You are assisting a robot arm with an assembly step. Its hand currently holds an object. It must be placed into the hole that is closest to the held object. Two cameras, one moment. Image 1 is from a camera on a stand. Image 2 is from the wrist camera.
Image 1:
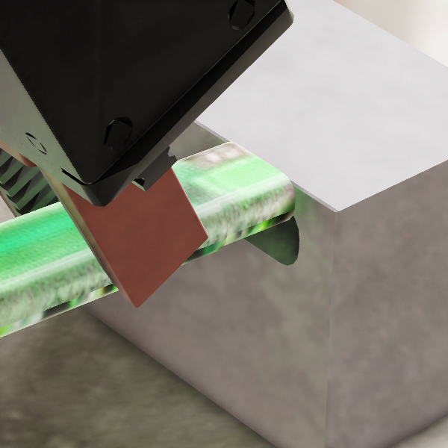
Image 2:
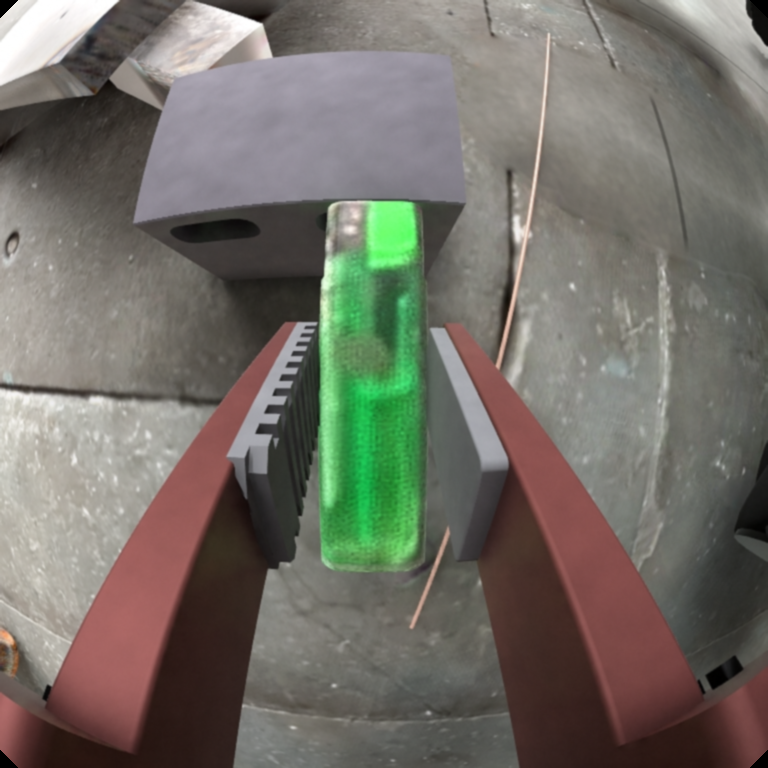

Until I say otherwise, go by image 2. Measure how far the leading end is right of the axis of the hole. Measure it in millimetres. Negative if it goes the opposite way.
2
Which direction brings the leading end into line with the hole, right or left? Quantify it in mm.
left, 2 mm
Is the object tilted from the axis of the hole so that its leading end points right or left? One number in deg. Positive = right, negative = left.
0
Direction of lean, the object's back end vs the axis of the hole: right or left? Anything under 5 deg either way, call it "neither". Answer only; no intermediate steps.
neither
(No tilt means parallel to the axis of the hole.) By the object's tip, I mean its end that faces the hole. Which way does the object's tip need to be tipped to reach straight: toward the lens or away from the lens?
Toward the lens, by 4°.
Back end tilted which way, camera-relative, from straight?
Toward the camera.
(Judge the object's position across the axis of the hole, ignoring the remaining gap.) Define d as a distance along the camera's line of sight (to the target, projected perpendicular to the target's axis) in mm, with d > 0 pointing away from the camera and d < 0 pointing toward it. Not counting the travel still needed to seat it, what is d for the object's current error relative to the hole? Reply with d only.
-10
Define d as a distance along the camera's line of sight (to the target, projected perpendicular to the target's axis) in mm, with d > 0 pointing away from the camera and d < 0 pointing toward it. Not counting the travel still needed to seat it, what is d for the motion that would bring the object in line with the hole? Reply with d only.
10
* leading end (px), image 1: (257, 180)
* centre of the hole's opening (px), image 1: (254, 215)
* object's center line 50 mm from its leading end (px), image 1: (53, 259)
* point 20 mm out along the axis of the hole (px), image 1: (176, 251)
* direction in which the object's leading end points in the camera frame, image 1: [0.73, -0.30, 0.62]
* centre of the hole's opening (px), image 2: (366, 222)
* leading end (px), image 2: (374, 212)
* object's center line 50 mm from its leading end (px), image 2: (373, 431)
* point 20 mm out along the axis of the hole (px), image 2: (365, 296)
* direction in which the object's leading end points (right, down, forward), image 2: [0.00, -1.00, 0.04]
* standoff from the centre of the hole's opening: 1 mm
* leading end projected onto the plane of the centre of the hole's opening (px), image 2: (374, 206)
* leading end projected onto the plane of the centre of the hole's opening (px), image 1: (263, 178)
